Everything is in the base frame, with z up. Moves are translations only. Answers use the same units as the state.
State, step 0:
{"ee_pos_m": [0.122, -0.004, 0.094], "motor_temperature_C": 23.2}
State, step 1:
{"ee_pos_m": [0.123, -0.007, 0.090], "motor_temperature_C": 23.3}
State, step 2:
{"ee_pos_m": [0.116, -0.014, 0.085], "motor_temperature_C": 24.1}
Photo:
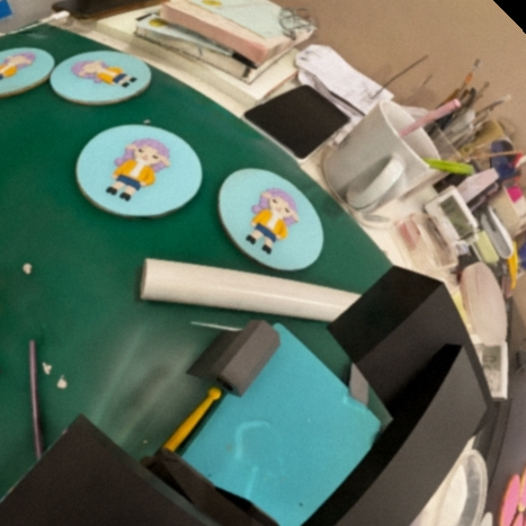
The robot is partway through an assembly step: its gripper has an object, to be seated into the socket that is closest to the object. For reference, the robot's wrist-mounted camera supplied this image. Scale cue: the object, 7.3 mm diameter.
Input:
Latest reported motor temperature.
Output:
24.1 C
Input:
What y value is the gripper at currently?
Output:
-0.014
